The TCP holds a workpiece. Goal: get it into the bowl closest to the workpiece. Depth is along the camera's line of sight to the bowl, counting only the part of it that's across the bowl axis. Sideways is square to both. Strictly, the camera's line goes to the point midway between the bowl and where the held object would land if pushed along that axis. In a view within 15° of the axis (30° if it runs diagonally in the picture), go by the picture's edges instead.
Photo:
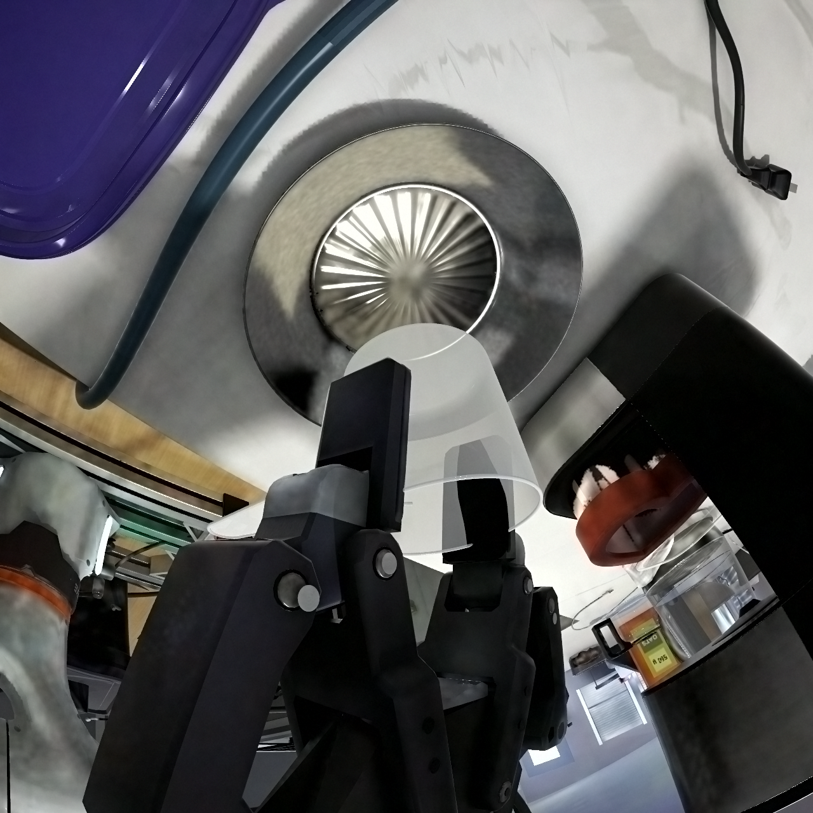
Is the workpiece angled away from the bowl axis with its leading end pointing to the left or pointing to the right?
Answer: Right
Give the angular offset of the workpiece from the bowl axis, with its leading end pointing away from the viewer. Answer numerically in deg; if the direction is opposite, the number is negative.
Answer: -8.0
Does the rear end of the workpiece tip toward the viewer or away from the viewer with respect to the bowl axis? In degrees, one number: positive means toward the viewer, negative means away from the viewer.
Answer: -8.0
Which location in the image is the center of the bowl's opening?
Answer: (430, 309)
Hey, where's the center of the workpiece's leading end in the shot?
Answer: (416, 373)
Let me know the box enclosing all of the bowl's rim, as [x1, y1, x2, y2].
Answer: [246, 127, 579, 439]
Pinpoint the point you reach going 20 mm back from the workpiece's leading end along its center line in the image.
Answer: (427, 428)
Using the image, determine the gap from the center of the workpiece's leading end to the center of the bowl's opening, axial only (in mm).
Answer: 31.8
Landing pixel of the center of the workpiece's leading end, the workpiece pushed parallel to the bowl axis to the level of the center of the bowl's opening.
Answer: (392, 323)
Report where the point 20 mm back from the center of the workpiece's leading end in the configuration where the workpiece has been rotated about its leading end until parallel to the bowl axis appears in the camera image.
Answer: (436, 417)
